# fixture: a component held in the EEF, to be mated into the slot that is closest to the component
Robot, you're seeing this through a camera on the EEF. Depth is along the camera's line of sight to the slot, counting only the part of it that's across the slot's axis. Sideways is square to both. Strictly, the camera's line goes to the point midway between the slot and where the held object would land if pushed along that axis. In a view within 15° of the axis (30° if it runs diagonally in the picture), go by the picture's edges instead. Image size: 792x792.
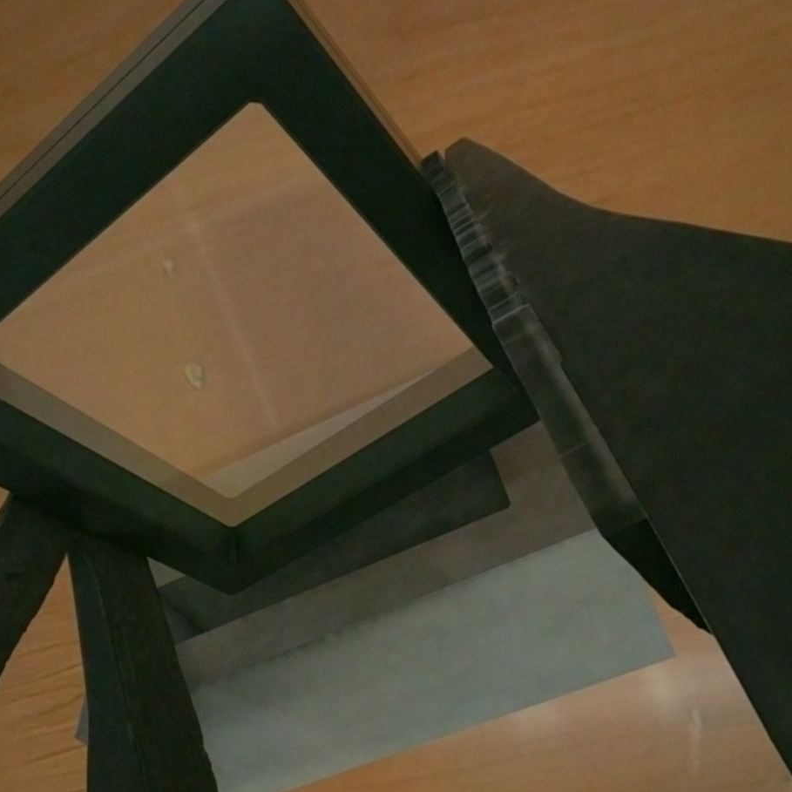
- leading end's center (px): (383, 475)
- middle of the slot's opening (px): (313, 552)
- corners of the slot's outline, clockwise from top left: (153, 589), (487, 444), (511, 506), (142, 658)
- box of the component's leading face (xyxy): [229, 335, 588, 599]
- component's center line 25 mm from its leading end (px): (286, 399)
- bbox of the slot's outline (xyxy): [142, 444, 511, 658]
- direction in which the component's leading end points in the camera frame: [0.60, 0.51, 0.62]
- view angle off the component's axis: 45.1 deg
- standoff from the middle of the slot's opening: 9.4 mm
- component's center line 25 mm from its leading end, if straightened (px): (310, 369)
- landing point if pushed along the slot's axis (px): (407, 508)
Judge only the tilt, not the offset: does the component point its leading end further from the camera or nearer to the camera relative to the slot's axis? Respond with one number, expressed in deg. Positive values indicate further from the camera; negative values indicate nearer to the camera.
+3.4
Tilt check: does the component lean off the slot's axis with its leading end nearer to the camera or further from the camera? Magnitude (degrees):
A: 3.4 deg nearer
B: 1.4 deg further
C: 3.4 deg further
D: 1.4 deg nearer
C
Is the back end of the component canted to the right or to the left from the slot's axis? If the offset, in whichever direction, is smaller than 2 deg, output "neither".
left
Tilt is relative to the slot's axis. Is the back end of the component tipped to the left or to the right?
left
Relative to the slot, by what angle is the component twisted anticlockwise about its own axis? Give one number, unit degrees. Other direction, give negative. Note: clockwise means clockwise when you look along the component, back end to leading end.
-1.2
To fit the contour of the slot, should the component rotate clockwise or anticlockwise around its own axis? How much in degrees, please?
1.2 deg anticlockwise
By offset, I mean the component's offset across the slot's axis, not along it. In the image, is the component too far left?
No
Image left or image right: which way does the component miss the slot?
Image right
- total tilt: 13.4 deg
